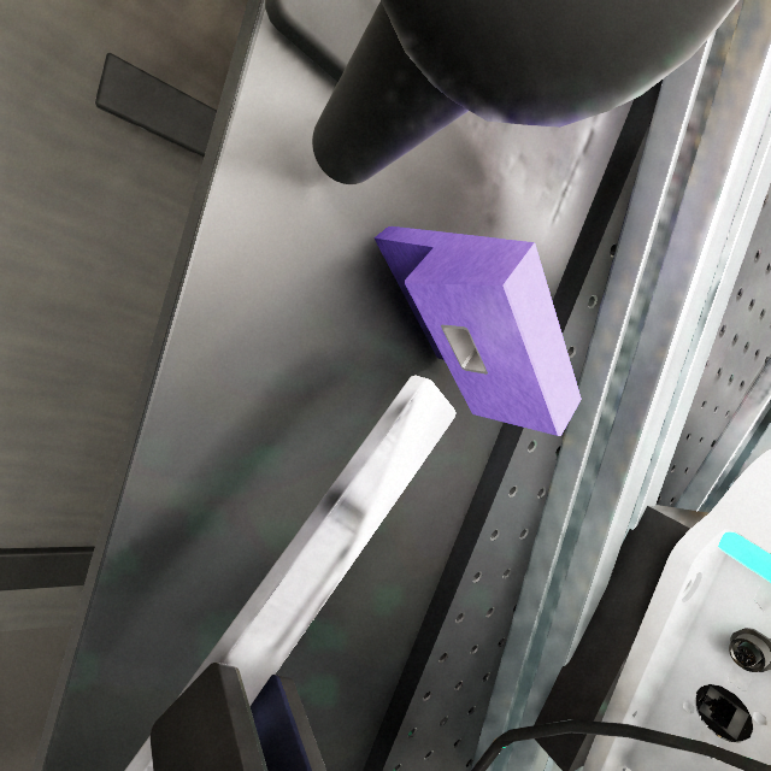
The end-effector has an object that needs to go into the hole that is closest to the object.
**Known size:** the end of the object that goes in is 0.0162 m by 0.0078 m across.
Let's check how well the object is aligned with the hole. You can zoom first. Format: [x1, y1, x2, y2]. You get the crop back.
[290, 270, 590, 570]
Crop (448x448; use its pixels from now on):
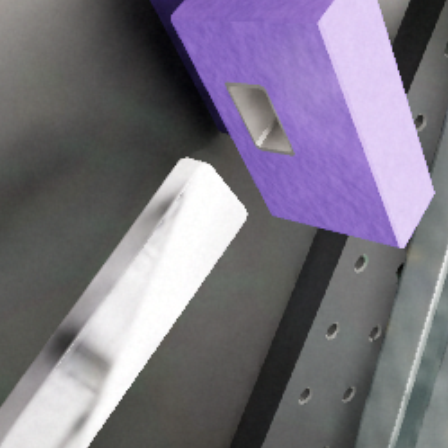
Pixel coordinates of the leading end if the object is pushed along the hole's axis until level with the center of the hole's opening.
(262, 121)
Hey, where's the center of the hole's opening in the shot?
(260, 119)
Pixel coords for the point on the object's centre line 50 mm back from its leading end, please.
(58, 403)
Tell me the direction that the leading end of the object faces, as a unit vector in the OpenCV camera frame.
[0.59, -0.79, 0.19]
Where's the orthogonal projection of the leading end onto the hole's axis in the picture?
(216, 179)
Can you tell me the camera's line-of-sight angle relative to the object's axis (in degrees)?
76 degrees
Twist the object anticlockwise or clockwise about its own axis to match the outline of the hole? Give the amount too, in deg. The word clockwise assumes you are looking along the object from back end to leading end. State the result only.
clockwise, 8 degrees
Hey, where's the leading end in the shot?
(218, 180)
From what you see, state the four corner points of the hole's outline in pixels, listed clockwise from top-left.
(227, 85), (263, 89), (292, 152), (257, 146)
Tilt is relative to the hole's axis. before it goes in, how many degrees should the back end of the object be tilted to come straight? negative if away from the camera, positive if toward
+12°
